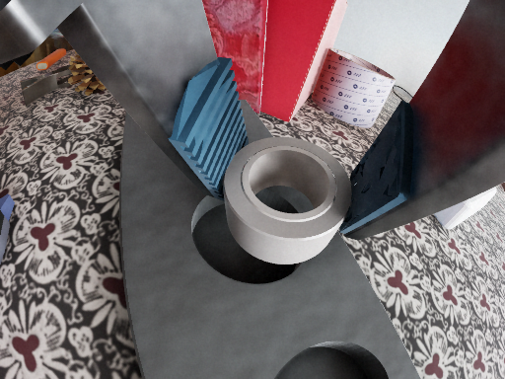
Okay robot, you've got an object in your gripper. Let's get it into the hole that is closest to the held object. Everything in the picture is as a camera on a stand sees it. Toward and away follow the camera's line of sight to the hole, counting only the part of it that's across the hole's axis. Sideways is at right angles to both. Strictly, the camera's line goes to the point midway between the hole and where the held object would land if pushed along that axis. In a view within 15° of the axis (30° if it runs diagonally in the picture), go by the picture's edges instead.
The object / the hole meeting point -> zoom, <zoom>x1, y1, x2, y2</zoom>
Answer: <zoom>100, 89, 390, 379</zoom>
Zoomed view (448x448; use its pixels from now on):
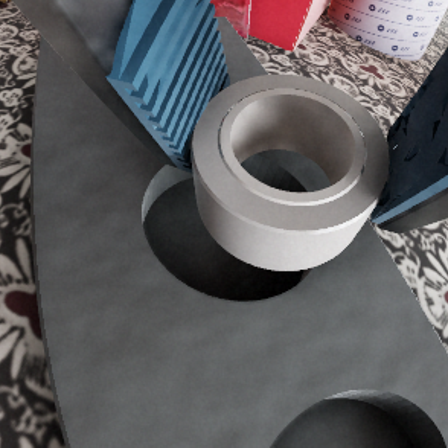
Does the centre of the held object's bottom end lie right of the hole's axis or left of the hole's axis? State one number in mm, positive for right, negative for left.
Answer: 8
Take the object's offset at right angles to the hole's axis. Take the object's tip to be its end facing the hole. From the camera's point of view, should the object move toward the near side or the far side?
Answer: Toward the near side.
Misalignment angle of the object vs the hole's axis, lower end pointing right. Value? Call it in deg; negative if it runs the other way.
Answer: 7
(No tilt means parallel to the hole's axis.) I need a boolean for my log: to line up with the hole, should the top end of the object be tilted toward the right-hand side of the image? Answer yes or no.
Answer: yes
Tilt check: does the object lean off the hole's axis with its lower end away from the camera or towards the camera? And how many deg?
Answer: Away, 11°
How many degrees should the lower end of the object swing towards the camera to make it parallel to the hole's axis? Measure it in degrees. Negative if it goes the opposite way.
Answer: 11
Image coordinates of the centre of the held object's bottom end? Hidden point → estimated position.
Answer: (281, 190)
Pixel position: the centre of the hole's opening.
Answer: (235, 214)
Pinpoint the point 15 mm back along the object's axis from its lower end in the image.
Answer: (291, 150)
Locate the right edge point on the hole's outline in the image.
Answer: (320, 250)
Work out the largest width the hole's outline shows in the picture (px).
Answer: 184 px
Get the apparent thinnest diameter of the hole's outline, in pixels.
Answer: 148 px
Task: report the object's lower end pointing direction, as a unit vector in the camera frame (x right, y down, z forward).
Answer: [-0.03, 0.61, 0.79]
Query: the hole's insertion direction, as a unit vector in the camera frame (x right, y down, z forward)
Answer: [-0.21, 0.69, 0.69]
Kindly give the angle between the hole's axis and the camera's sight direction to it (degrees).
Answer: 37°
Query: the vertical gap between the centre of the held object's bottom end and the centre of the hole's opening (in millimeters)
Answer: 7 mm
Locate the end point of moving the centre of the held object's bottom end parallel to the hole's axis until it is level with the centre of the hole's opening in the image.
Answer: (273, 207)
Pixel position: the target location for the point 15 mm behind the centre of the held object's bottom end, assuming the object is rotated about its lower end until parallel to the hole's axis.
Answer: (304, 144)
